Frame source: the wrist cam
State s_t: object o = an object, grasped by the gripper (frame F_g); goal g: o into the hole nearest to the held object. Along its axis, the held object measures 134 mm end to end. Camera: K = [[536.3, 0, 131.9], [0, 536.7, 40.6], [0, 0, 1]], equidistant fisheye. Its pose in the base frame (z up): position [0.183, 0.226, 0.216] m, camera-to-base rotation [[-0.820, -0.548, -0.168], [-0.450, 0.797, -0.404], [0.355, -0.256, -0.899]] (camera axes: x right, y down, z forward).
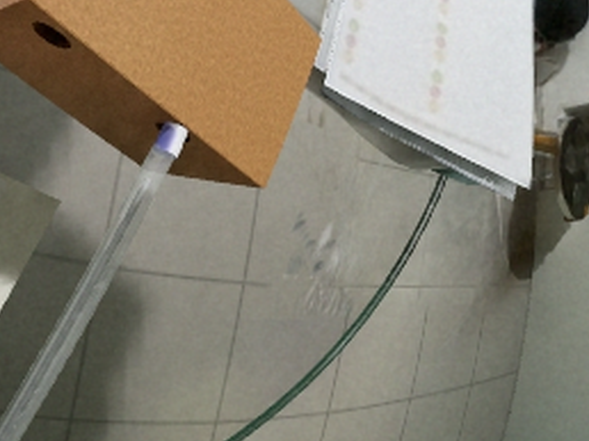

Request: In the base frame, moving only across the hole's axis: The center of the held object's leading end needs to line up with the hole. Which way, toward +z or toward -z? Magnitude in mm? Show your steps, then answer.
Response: Move to the right ≈ -0.2 mm, along [-0.94, 0.00, 0.33]
Move away from the viewer ≈ 6.6 mm, along [-0.33, 0.00, -0.94]
z: -0.2 × 0.33 + 6.6 × -0.94 = -6.3 mm
Final answer: 6.3 mm -z
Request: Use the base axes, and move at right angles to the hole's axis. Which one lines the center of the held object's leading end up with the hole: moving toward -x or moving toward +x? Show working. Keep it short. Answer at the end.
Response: Move to the right ≈ -0.2 mm, along [-0.94, 0.00, 0.33]
Move away from the viewer ≈ 6.6 mm, along [-0.33, 0.00, -0.94]
x: -0.2 × -0.94 + 6.6 × -0.33 = -2.0 mm
Final answer: -x
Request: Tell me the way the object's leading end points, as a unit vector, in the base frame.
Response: [-0.01, -1.00, -0.01]
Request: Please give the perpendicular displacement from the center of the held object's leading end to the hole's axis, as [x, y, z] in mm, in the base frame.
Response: [-2.0, 0.0, -6.3]
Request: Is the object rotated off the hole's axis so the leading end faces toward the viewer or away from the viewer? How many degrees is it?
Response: 1° away
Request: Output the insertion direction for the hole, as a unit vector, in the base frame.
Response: [0.00, -1.00, 0.00]
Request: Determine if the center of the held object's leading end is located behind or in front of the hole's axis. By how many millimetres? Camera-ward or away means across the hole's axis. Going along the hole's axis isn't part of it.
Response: Can't tell exactly from this view: somewhere between 13.0 mm in front and 2.0 mm in front. I'd look again from closer, or from another side.
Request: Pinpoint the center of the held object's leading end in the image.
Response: (176, 126)
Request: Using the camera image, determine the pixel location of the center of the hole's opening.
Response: (172, 132)
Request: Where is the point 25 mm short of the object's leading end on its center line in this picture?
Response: (138, 200)
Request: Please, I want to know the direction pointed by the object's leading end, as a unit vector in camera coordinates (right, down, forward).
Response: [0.45, -0.79, 0.42]
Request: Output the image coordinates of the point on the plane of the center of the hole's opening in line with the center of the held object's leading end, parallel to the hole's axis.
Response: (176, 126)
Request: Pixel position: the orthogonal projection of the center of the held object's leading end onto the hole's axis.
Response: (172, 132)
